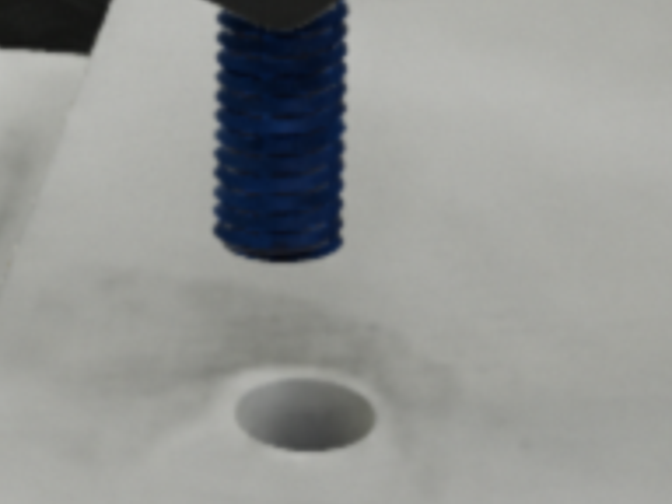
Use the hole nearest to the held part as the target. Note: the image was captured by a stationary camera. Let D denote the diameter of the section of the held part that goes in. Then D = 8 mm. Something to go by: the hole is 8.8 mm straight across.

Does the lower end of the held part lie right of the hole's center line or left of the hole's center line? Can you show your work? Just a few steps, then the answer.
Bottom at (277, 240), hole at (304, 412)
Gap along the axis ≈ 12.9 mm
Pushed straight in, it lands at (270, 415)
Its miss has a component of 33.8 px left
Scale that way ≈ 15.64 px/mm
Offset = 33.8 / 15.64 = 2.2 mm
Final answer: Left
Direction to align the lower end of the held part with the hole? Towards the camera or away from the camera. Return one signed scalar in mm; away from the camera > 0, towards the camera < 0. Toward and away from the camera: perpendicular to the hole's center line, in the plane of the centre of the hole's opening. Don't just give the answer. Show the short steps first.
Bottom at (277, 240), hole at (304, 412)
Gap along the axis ≈ 12.9 mm
Pushed straight in, it lands at (270, 415)
Its miss has a component of 4.1 px towards the camera
Scale that way ≈ 8.09 px/mm
Offset = 4.1 / 8.09 = 0.5 mm
Final answer: +0.5
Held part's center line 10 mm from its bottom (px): (280, 90)
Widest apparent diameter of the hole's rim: 139 px
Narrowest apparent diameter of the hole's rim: 71 px
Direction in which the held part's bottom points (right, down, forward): [0.04, 0.94, 0.35]
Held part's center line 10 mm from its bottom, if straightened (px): (283, 97)
